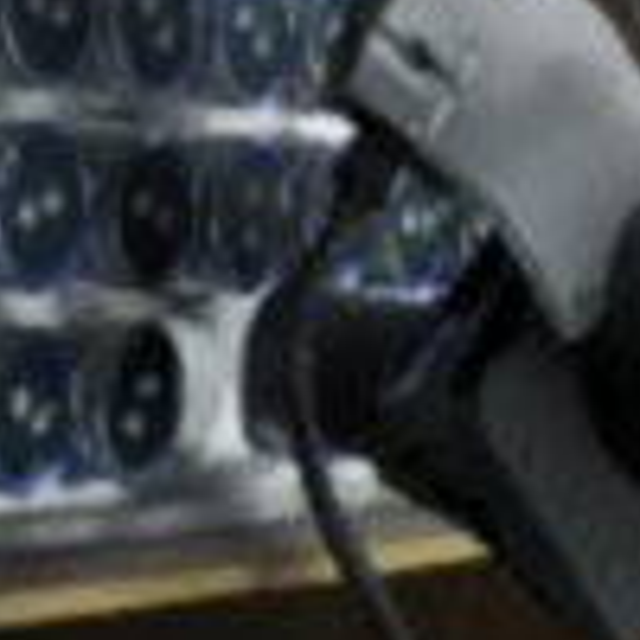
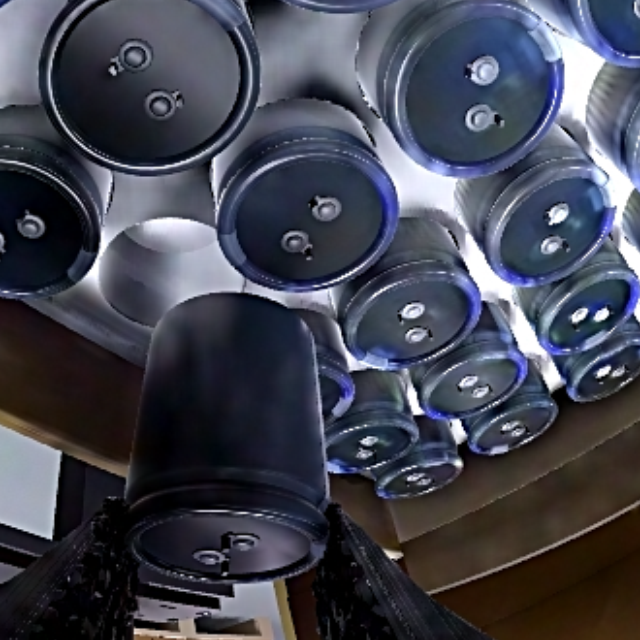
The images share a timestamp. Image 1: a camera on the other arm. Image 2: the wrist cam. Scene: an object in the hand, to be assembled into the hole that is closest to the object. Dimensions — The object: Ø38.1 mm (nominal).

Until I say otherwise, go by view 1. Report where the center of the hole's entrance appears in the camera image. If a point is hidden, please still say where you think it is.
(185, 389)
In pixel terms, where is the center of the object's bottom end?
(282, 357)
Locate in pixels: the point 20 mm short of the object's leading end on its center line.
(338, 368)
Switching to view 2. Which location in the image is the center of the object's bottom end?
(232, 349)
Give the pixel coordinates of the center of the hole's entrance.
(171, 279)
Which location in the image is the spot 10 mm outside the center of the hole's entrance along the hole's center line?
(170, 306)
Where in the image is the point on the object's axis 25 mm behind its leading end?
(229, 439)
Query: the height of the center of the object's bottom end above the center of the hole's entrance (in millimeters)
25 mm
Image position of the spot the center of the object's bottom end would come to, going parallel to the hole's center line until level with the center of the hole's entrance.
(226, 277)
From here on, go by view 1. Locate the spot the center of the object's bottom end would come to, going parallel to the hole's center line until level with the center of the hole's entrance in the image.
(211, 346)
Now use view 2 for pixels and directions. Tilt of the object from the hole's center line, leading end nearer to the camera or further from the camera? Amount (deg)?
further, 3.2 degrees
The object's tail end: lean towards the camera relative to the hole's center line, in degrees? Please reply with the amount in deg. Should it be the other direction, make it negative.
3.2
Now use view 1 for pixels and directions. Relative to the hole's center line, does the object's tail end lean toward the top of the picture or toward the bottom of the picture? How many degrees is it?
down, 2.1 degrees
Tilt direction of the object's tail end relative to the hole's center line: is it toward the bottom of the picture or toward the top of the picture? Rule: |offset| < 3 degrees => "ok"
ok
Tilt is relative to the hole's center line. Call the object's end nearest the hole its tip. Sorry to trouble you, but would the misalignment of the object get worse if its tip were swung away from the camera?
Yes
